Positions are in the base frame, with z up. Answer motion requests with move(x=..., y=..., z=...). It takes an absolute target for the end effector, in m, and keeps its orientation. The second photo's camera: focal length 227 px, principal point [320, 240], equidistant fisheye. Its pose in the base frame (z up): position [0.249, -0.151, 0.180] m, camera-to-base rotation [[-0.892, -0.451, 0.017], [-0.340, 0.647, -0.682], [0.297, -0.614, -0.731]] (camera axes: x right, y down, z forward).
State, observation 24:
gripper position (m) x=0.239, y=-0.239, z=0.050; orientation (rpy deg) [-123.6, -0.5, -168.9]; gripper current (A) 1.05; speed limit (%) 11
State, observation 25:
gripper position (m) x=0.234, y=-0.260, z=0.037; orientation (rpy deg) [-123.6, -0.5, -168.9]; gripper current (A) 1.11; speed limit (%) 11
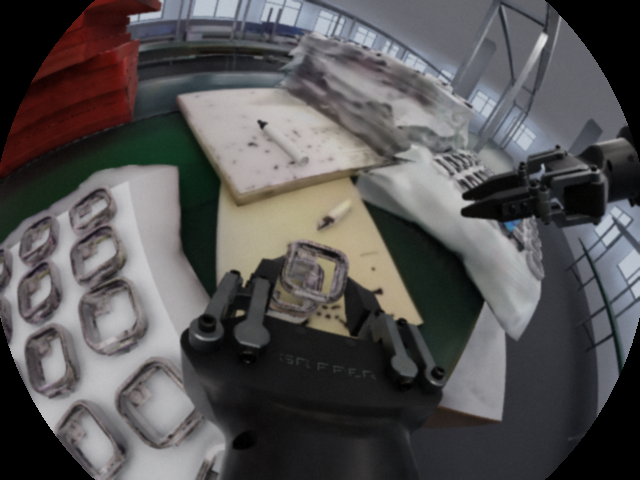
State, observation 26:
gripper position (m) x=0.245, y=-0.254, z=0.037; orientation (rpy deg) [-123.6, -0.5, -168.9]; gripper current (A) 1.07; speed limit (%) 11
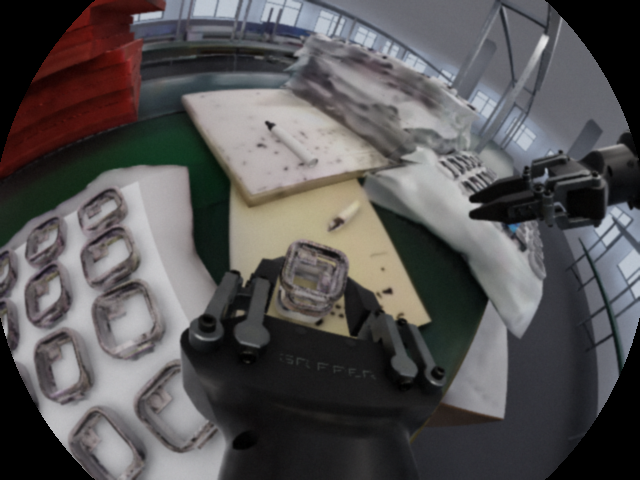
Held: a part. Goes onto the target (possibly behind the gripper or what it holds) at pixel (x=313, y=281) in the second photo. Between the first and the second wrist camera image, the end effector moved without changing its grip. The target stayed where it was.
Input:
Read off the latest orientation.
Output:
[-123.6, -0.5, -168.9]
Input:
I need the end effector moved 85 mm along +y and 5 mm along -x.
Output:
move(x=0.240, y=-0.169, z=0.037)
